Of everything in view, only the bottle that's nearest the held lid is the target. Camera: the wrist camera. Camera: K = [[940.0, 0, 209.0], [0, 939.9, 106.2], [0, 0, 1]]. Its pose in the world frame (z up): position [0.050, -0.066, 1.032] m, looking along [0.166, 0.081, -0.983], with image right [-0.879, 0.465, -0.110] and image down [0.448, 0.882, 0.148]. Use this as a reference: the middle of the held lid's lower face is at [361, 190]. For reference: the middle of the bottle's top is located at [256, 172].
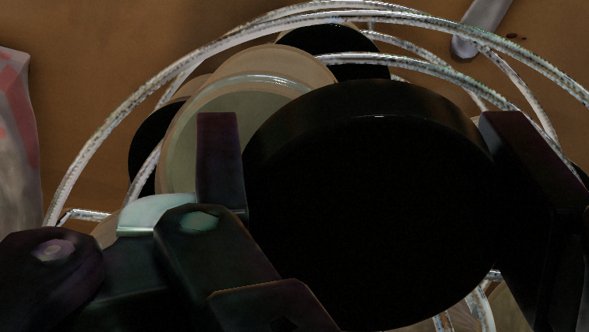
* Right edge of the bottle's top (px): [357, 175]
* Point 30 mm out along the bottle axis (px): [247, 208]
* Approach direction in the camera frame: [0.11, -0.15, 0.98]
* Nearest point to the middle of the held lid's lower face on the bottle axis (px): [245, 214]
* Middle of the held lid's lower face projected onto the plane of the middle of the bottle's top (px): [353, 152]
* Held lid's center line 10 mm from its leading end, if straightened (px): [364, 204]
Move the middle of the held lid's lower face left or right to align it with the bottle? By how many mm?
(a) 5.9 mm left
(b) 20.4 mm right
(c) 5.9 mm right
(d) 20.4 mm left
d
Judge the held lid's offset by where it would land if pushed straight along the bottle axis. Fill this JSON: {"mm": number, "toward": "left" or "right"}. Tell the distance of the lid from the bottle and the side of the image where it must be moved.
{"mm": 20.4, "toward": "left"}
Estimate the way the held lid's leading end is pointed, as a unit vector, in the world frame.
[-0.09, -0.37, -0.92]
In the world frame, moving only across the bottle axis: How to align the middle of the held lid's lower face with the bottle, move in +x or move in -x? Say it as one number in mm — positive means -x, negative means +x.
-20.3
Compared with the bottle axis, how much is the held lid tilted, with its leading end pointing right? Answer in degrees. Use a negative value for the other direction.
-6
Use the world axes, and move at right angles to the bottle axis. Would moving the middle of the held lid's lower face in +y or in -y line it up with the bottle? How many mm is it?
-y, 5.2 mm
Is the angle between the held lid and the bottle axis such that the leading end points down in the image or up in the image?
Up
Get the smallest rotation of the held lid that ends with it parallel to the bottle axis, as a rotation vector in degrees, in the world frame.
[22, -5, 0]
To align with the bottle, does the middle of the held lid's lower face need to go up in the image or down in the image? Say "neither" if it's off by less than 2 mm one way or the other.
Down
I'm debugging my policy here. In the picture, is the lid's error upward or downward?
Upward
